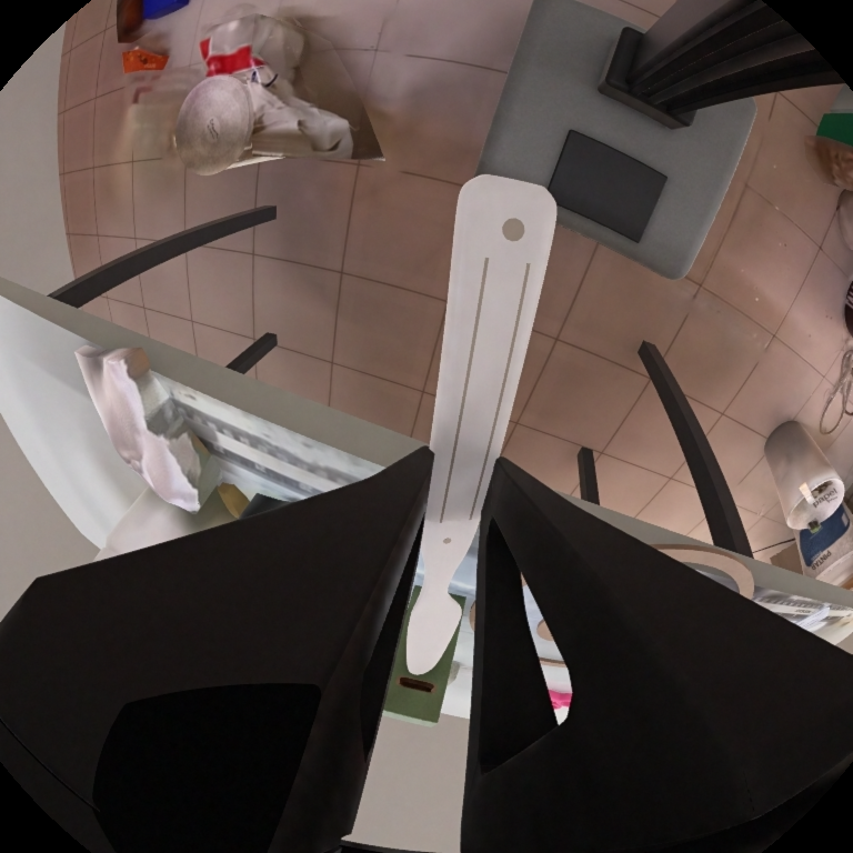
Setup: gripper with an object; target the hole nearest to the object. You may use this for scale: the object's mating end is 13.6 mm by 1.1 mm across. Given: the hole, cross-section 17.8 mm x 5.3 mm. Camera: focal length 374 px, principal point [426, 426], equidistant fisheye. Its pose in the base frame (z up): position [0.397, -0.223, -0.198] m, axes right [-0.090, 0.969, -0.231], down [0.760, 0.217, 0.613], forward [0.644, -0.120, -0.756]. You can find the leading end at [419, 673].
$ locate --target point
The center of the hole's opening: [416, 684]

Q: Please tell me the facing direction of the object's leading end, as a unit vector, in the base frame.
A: [0.99, 0.02, 0.11]
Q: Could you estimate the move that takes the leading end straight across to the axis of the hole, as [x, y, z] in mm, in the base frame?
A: [0.0, 0.1, 4.3]
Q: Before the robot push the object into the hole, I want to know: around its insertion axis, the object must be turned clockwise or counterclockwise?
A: Clockwise
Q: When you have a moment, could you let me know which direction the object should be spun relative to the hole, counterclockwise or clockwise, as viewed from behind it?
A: Clockwise
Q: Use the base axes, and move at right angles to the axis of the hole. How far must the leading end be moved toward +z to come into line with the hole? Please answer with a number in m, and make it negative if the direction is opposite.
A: +0.004
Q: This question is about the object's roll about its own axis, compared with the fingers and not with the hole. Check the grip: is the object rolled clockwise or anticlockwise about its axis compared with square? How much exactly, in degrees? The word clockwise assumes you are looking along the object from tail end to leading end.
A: Anticlockwise, 19 degrees
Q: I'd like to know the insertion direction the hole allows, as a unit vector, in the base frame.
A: [1.00, 0.00, 0.00]
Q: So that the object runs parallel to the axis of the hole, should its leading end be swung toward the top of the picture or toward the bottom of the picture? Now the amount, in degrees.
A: Up, 7 degrees
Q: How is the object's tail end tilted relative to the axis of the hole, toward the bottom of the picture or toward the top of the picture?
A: Up
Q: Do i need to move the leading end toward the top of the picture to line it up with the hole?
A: No
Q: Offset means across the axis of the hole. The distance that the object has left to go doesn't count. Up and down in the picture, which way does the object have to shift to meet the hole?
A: Down
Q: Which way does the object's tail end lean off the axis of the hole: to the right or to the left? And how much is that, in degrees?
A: Right, 1 degree
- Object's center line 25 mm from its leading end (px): [424, 656]
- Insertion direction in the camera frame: [-0.09, 0.76, 0.64]
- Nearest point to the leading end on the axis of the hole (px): [417, 681]
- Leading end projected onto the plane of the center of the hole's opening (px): [418, 677]
